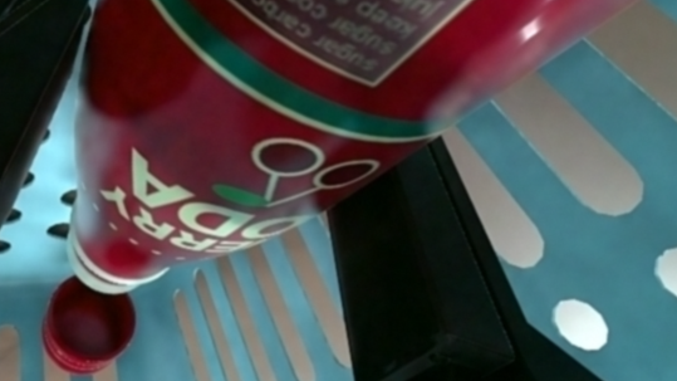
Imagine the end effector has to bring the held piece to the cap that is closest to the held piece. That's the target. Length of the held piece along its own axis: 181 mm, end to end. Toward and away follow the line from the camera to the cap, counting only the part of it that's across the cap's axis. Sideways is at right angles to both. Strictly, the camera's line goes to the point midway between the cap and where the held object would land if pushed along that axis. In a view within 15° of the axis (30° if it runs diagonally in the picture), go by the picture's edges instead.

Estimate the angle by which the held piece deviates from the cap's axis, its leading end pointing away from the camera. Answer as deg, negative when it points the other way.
+10

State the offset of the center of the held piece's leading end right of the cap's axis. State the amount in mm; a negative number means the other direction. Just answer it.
-6.1

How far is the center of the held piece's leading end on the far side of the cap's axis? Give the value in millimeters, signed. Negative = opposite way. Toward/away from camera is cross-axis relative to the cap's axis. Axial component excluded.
+3.1

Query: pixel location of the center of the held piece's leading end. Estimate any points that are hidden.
[112, 246]

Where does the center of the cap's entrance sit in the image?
[93, 314]

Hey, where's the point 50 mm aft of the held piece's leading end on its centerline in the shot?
[162, 177]

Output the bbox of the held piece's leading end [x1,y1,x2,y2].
[66, 203, 155, 293]

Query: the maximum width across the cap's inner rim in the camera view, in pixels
83 px

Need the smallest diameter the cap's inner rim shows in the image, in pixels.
79 px

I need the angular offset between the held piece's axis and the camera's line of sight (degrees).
23 degrees

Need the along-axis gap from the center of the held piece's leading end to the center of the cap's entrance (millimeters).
38.6 mm

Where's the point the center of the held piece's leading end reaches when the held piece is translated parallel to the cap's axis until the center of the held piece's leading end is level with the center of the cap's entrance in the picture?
[83, 298]
